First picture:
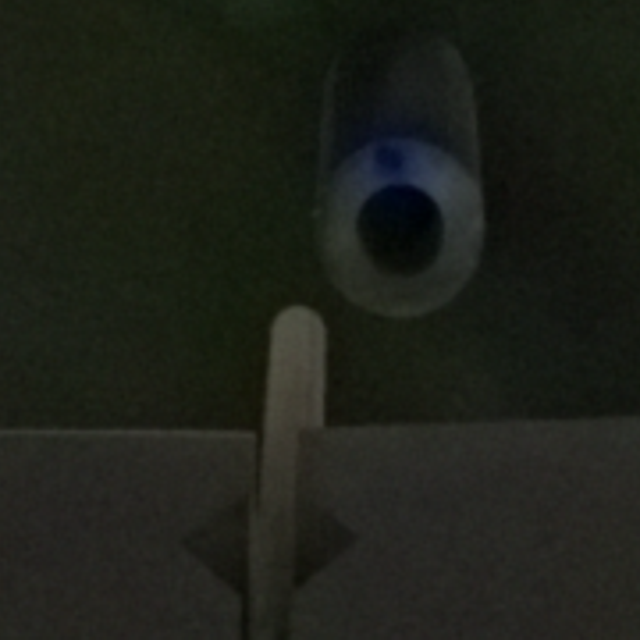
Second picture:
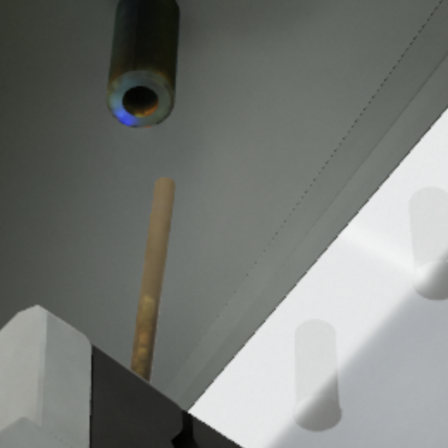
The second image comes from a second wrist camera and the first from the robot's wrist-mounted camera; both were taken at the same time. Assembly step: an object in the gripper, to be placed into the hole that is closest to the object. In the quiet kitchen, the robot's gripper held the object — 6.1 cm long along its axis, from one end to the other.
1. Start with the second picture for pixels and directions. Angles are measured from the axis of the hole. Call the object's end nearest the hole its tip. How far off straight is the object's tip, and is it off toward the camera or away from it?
2°, toward the camera
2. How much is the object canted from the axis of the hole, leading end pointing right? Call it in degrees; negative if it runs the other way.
2
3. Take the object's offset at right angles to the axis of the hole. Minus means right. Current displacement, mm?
-3.0 mm
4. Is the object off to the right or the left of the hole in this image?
The right
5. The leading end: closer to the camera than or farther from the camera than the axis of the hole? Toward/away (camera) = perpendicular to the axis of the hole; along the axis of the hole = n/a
Farther
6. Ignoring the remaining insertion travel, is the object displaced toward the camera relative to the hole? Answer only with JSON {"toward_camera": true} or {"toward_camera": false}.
{"toward_camera": false}
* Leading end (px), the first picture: [298, 332]
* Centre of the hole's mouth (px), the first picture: [400, 231]
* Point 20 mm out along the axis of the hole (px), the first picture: [402, 443]
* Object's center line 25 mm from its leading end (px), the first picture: [283, 621]
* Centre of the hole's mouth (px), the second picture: [140, 101]
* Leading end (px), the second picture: [165, 183]
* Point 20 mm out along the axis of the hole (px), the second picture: [130, 223]
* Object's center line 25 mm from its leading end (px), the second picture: [142, 360]
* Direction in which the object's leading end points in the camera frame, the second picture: [0.09, -0.62, 0.78]
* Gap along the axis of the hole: 10.3 mm
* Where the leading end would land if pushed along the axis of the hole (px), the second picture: [169, 122]
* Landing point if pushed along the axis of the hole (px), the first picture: [305, 231]
